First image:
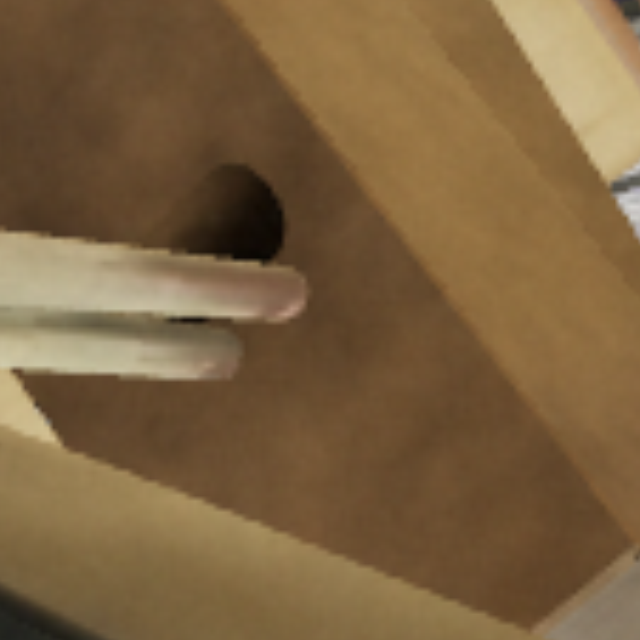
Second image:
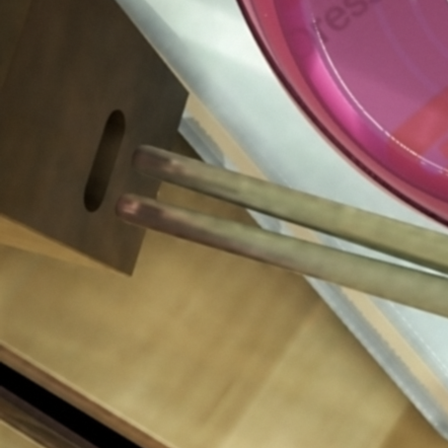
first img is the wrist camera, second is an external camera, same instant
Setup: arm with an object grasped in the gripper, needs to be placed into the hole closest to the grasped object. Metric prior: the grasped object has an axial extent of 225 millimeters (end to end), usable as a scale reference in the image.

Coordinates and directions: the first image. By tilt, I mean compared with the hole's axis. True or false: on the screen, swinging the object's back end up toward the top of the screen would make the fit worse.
True

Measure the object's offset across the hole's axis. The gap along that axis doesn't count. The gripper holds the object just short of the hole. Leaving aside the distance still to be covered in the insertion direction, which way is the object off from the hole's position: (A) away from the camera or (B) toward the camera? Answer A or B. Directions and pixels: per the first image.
B

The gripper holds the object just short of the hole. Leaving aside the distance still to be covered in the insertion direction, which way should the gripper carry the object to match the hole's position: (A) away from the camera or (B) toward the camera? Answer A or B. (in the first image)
A

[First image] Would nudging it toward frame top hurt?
No
